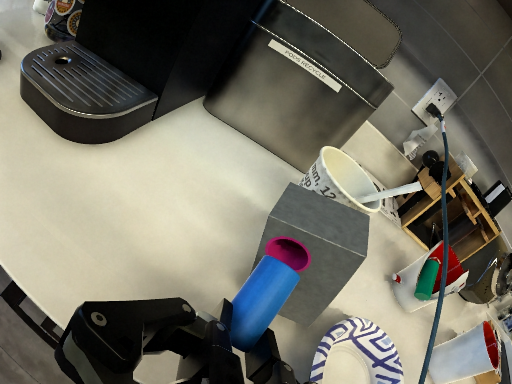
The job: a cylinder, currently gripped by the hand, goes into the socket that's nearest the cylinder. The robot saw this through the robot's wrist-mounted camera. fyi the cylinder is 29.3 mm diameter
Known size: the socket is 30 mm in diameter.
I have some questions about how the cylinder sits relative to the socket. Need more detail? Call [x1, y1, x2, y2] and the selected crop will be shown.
[160, 204, 340, 384]
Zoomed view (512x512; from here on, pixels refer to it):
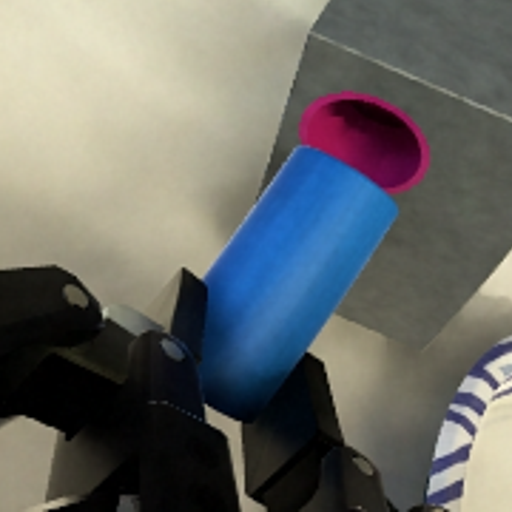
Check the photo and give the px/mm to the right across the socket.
4.0
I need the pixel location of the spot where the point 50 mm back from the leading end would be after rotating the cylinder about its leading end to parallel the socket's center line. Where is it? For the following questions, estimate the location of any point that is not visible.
(263, 349)
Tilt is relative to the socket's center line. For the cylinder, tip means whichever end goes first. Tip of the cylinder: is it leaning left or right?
Right.
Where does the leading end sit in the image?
(348, 178)
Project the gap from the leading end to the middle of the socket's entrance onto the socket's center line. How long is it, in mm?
11 mm
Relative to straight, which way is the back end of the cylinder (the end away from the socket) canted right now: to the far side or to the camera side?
Far side
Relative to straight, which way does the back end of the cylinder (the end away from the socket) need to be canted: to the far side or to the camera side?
Camera side
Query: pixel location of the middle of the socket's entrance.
(362, 146)
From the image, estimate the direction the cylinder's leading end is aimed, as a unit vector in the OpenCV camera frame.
[0.56, -0.74, 0.37]
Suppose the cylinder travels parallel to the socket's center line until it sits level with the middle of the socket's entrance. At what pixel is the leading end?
(362, 147)
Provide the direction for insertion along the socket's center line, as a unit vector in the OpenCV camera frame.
[0.39, -0.47, 0.79]
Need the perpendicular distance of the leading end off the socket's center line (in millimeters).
0 mm
